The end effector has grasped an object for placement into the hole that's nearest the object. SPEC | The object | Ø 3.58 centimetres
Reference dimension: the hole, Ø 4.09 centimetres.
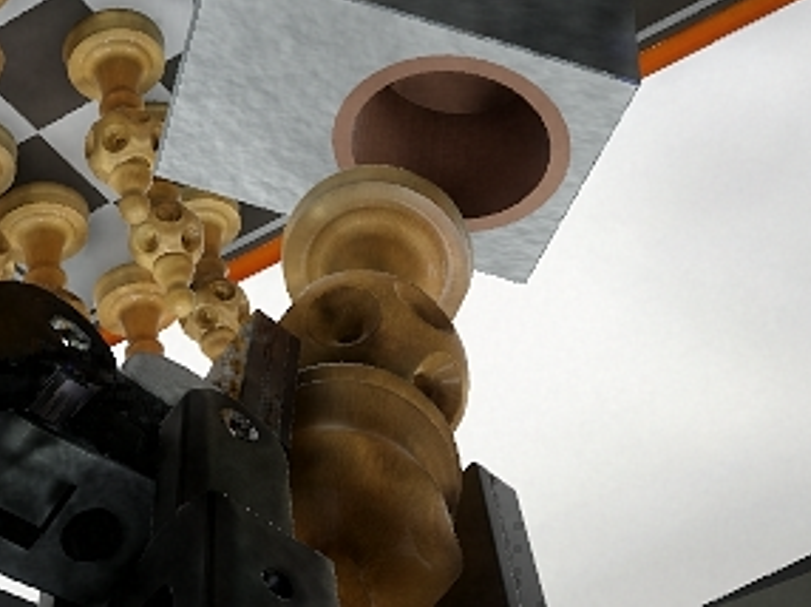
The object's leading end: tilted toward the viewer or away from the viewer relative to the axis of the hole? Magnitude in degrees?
25° away
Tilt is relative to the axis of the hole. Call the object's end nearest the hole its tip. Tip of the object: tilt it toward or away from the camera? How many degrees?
Toward, 25°
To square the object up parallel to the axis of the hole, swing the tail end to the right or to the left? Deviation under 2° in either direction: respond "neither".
neither
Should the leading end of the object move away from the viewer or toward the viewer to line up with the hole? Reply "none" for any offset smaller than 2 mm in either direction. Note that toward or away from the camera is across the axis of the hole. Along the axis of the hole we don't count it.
none
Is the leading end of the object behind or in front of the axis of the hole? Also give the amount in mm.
0.8 mm in front
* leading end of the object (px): (376, 253)
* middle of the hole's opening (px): (449, 148)
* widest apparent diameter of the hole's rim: 200 px
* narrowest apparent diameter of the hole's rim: 148 px
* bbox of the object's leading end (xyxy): [283, 162, 472, 341]
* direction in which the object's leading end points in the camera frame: [0.15, -0.21, 0.97]
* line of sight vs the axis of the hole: 41°
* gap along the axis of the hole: 32.8 mm
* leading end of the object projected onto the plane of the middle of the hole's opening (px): (391, 139)
